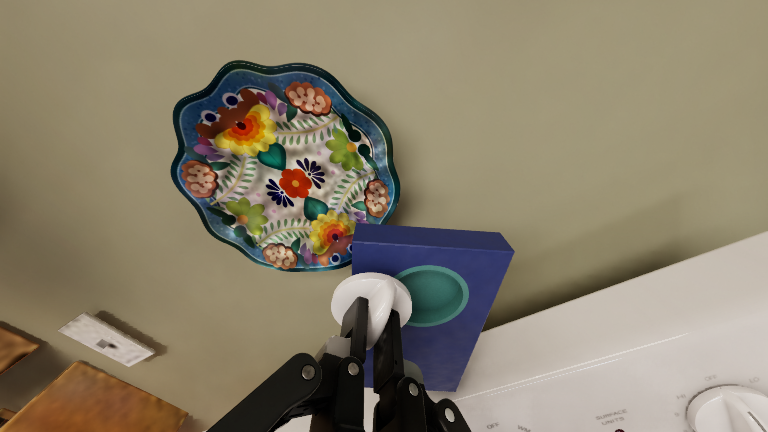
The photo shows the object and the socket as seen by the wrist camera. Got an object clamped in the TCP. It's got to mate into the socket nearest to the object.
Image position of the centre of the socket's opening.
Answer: (425, 298)

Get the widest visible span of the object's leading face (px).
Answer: 78

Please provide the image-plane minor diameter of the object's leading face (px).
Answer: 56

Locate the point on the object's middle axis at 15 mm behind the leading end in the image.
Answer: (370, 323)

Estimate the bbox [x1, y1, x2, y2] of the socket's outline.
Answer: [388, 270, 463, 323]

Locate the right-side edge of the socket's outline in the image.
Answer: (463, 296)

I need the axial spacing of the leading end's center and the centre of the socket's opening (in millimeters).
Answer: 10.1

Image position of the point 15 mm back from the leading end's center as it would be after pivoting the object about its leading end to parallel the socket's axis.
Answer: (370, 323)

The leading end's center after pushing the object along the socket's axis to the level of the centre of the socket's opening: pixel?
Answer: (372, 290)

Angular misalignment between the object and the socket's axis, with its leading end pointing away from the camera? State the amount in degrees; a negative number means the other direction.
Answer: 1

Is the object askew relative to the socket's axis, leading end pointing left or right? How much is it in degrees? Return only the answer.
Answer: 0 degrees

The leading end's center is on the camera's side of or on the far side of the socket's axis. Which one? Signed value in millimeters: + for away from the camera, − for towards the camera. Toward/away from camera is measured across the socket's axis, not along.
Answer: -9.9

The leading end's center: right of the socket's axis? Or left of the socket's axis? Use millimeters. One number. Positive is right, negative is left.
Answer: -35.6

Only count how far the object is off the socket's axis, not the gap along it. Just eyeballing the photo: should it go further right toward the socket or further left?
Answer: It should go further right.
